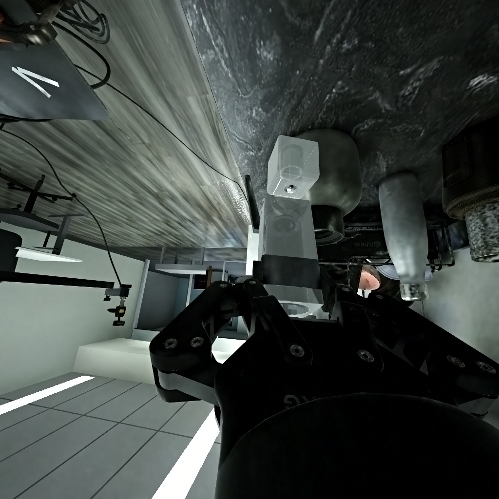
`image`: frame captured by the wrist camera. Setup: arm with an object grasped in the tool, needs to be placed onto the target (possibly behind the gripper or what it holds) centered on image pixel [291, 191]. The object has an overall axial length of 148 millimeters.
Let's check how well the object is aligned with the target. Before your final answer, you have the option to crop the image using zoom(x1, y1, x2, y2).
zoom(230, 150, 330, 250)
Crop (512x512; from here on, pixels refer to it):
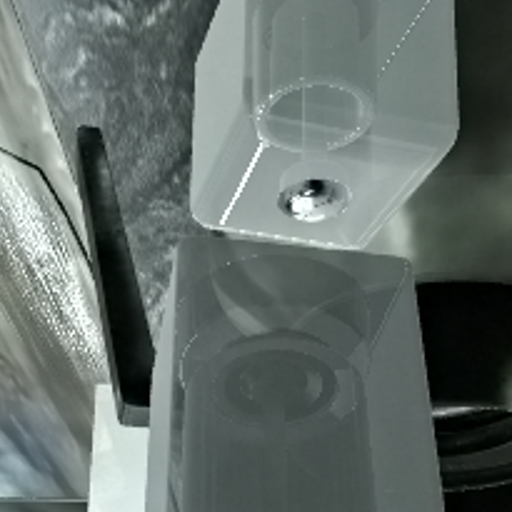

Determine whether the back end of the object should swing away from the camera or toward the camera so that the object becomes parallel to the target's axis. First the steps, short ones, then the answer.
If it were straight, the object would be seen about 64° from end-on
It's seen about 48° from end-on
Its back end leans 64 - 48 = 16° toward the camera, so its leading end points away from the camera
Answer: away

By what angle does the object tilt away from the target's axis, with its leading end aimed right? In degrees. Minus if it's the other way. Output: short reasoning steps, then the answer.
Leading end at (271, 324)
30 mm back along its center line: (274, 437)
If it were straight, that would be at (269, 456)
The difference has a component of 5.8 px right
At about 4.98 px/mm, that's 5.8 / 4.98 = 1.2 mm
Its back end leans asin(1.2 / 30) = 2° that way, so its leading end points left
Answer: -2

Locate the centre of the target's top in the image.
(314, 212)

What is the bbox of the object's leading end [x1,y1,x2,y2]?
[150, 230, 416, 401]

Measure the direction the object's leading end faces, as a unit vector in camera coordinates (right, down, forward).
[0.07, -0.85, 0.52]

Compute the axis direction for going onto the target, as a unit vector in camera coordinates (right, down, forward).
[0.06, -0.96, 0.26]

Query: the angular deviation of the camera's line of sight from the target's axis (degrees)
58°

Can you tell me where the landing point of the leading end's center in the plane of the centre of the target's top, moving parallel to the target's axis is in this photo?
(273, 208)
